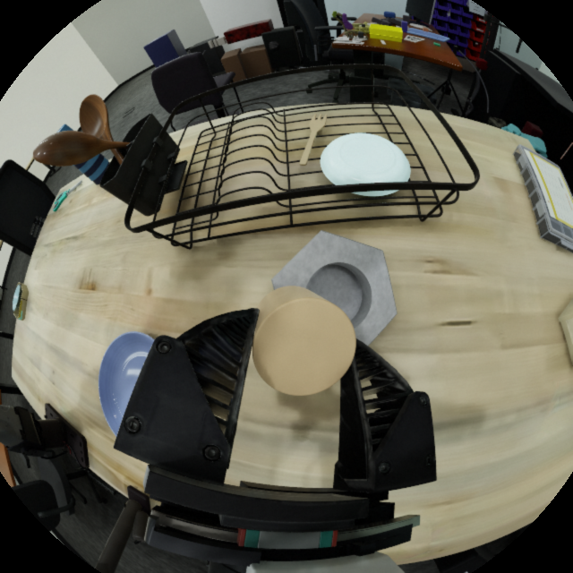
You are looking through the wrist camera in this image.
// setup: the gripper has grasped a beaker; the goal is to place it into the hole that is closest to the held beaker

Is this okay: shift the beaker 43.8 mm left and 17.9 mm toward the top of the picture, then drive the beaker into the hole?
No. That move goes the wrong way. Tilt the beaker's back end 4 deg left and 5 deg toward the top of the picture, pivoting on its leading end. Move the beaker 43.8 mm right and 17.9 mm toward the top of the picture. Then slide it straight in.
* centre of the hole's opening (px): [339, 297]
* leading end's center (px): [290, 323]
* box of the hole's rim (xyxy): [304, 262, 371, 332]
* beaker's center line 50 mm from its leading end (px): [304, 346]
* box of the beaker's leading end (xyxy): [252, 285, 327, 358]
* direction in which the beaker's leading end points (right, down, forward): [-0.13, -0.11, 0.98]
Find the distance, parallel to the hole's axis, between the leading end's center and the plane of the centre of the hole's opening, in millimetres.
Unclear at this size: probably 2 to 23 mm. A closer look would help.
